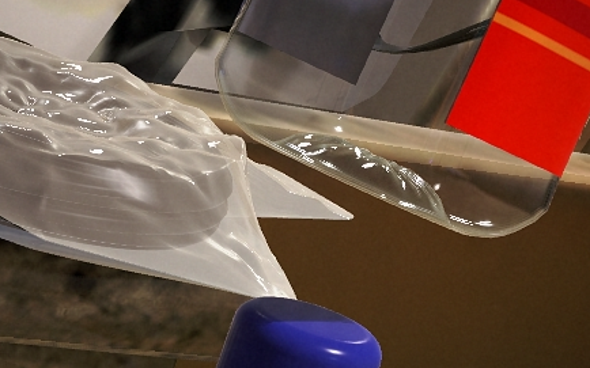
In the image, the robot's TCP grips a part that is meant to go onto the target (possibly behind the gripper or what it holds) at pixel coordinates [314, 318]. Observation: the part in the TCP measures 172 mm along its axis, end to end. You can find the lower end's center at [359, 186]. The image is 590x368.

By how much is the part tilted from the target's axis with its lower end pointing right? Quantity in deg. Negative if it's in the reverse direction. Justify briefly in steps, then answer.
Lower end at [359, 186]
30 mm back along its center line: [422, 47]
If it were straight, that would be at [405, 43]
The difference has a component of 17.4 px right
At about 5.14 px/mm, that's 17.4 / 5.14 = 3.4 mm
Its rear end leans asin(3.4 / 30) = 7° that way, so its lower end points left
Final answer: -7
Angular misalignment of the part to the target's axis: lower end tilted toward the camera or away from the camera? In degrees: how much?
11° toward
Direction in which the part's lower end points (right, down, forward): [-0.41, 0.91, 0.05]
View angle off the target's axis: 75°
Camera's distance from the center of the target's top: 64.0 cm
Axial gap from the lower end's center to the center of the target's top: 28.1 mm
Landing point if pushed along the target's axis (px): [316, 318]
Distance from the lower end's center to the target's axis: 0.8 mm
